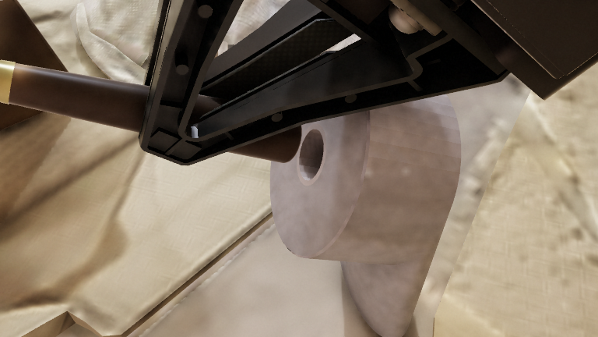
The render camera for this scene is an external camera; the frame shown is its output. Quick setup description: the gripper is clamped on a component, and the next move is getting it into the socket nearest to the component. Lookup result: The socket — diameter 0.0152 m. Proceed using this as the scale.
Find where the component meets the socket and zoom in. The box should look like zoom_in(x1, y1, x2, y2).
zoom_in(160, 40, 370, 250)
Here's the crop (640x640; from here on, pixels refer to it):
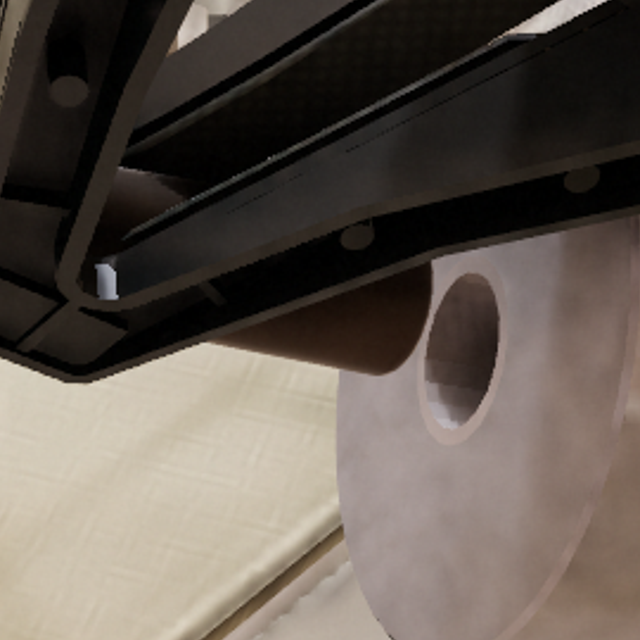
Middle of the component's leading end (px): (404, 302)
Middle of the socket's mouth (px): (460, 350)
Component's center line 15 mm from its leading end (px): (253, 272)
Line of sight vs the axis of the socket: 63°
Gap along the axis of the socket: 8.5 mm
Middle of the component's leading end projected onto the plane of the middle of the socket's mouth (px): (486, 317)
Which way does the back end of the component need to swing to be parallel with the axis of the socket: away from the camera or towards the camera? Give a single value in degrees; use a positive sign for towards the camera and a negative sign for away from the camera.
0
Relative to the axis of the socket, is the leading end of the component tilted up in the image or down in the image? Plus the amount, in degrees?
1° down
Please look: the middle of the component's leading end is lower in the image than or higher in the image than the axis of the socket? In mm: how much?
3.5 mm higher
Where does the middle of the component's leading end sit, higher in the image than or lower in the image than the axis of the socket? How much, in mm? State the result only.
3.5 mm higher
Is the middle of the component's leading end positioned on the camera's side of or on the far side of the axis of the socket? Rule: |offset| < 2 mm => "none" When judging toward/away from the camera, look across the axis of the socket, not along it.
Camera's side
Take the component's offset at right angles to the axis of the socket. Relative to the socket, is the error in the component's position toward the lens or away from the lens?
Toward the lens
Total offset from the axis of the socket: 5.4 mm
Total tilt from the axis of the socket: 1°
